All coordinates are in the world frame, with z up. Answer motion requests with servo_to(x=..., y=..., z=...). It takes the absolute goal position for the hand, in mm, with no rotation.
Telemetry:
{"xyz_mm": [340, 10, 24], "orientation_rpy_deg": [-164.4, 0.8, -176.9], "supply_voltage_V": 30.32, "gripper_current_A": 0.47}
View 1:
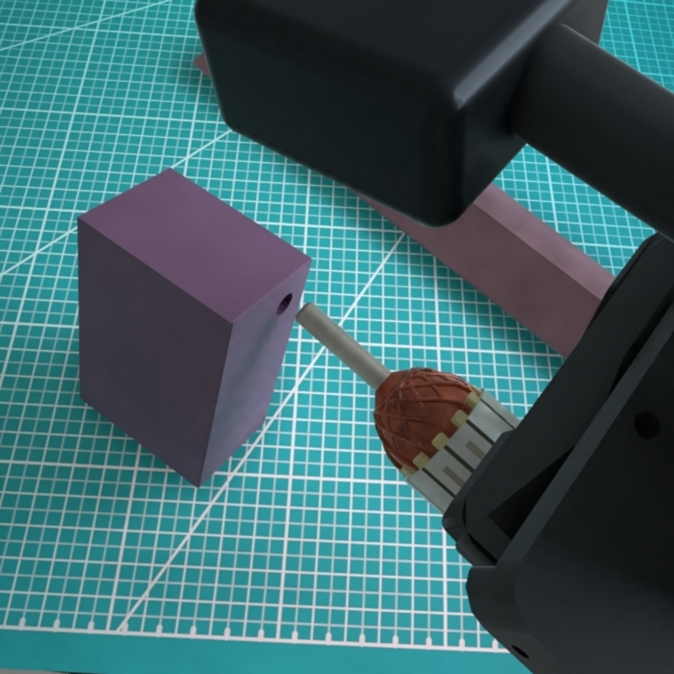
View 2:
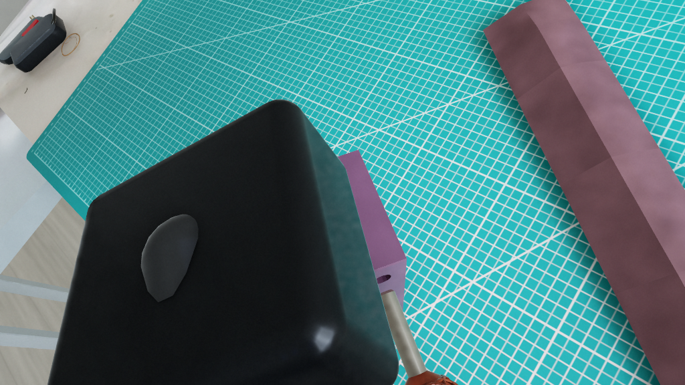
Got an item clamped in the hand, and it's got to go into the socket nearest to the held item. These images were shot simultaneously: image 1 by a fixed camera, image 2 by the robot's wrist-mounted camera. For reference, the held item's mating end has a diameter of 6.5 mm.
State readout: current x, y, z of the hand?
[340, 10, 24]

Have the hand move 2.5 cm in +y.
servo_to(x=340, y=35, z=24)
